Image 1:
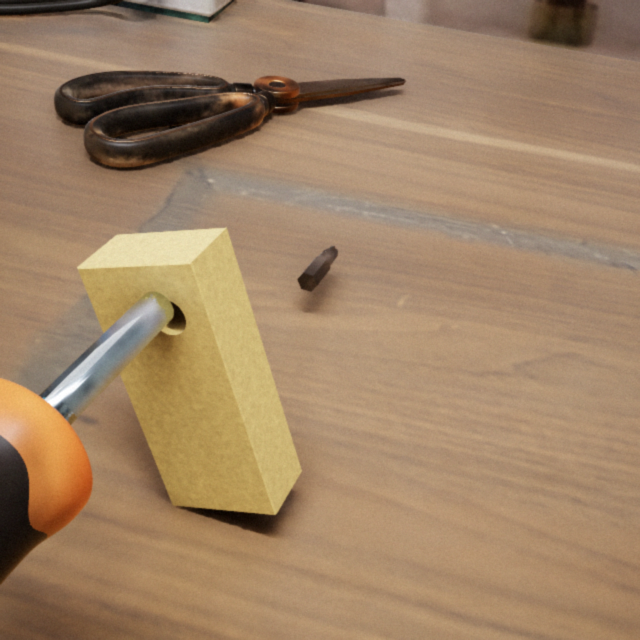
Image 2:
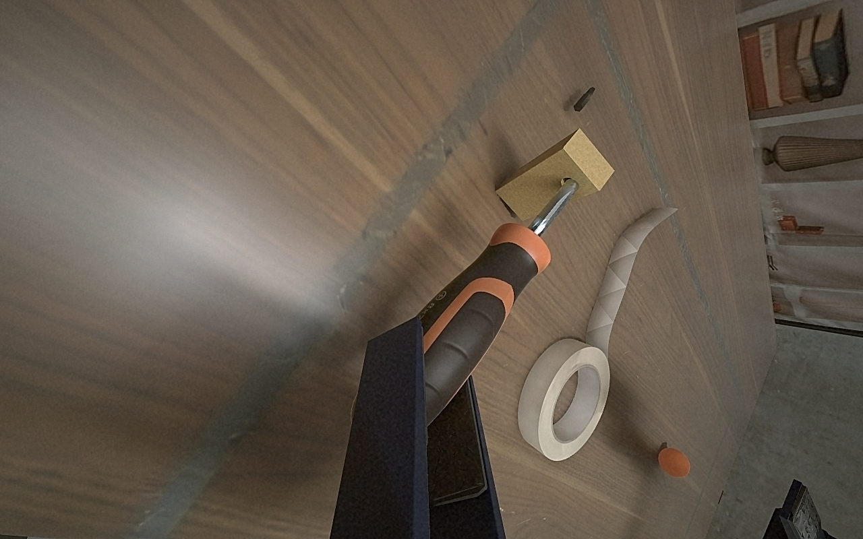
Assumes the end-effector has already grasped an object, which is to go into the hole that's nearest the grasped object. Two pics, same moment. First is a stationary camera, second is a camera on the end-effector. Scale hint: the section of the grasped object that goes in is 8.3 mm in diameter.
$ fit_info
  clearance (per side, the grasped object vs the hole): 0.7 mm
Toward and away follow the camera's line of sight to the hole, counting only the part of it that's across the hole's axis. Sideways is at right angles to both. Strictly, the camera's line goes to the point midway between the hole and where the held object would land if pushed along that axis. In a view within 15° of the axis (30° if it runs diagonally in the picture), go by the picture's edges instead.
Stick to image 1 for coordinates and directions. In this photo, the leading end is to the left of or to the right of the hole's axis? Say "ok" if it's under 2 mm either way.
Left
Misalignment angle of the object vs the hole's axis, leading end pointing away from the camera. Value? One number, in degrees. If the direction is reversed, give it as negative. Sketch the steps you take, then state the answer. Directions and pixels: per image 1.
Leading end at (158, 306)
30 mm back along its center line: (82, 383)
If it were straight, that would be at (83, 381)
The difference has a component of 1.4 px further from the camera
At about 3.15 px/mm, that's 1.4 / 3.15 = 0.4 mm
Its back end leans asin(0.4 / 30) = 1° that way, so its leading end points nearer to the camera
Answer: -1
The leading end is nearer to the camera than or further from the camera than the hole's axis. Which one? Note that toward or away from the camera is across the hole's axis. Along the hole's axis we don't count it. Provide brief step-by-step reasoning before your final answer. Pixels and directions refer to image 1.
Image 1: leading end at (158, 306), hole at (167, 317)
Image 2: leading end at (572, 184), hole at (569, 184)
Let g be the gap along the axis, d the offset away from image 1's camera, and s the offset to the right in image 1
s ≈ -3.1 mm
In image 1 it looks -0.3 mm out along the axis: 0.71 g + 0.7 d + 0.01 s = -0.3
In image 2 it looks 1.6 mm across the axis (right is positive): -0.97 d + 0.25 s = 1.6
Solving: g = 2.0 mm, d = -2.4 mm
Answer: Nearer
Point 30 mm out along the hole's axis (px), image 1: (94, 392)
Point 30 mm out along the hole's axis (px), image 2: (541, 218)
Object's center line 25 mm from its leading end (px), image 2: (548, 213)
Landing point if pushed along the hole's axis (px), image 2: (574, 182)
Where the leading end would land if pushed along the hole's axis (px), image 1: (162, 302)
